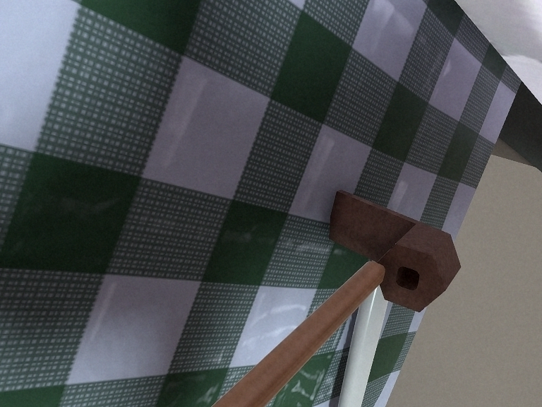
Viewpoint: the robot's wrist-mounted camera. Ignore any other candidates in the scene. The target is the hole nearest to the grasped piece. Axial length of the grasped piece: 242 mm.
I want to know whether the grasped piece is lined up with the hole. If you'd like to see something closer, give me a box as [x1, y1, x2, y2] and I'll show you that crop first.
[330, 190, 440, 300]
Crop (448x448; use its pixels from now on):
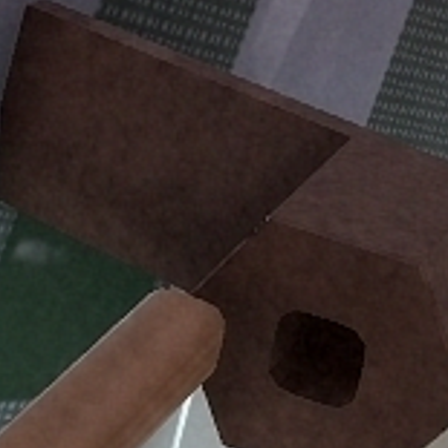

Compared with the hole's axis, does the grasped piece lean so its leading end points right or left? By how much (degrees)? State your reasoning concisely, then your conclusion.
Leading end at (186, 327)
20 mm back along its center line: (75, 437)
If it were straight, that would be at (74, 436)
The difference has a component of 0.7 px right
At about 14.72 px/mm, that's 0.7 / 14.72 = 0.0 mm
Its tail end leans asin(0.0 / 20) = 0° that way
=> 0°

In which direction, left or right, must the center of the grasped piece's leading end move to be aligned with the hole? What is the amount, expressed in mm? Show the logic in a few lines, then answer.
Leading end at (186, 327), hole at (316, 359)
Gap along the axis ≈ 5.6 mm
Pushed straight in, it lands at (214, 300)
Its miss has a component of 107.7 px left
Scale that way ≈ 13.47 px/mm
Offset = 107.7 / 13.47 = 8.0 mm
=> right, 8.0 mm

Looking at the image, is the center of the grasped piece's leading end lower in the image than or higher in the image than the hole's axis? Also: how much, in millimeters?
higher, 2.8 mm
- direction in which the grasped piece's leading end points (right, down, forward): [0.52, -0.26, 0.81]
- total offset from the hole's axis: 8.5 mm
